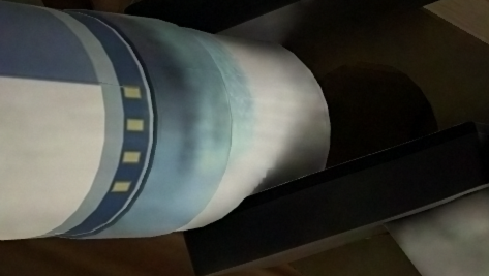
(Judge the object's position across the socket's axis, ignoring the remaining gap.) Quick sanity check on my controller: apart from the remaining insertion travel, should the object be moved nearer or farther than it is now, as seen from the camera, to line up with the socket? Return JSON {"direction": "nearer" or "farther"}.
{"direction": "farther"}
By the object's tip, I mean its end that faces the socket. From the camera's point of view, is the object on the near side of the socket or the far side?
The near side.
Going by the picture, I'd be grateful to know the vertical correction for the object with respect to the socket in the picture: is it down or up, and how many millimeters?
Down, 2 mm
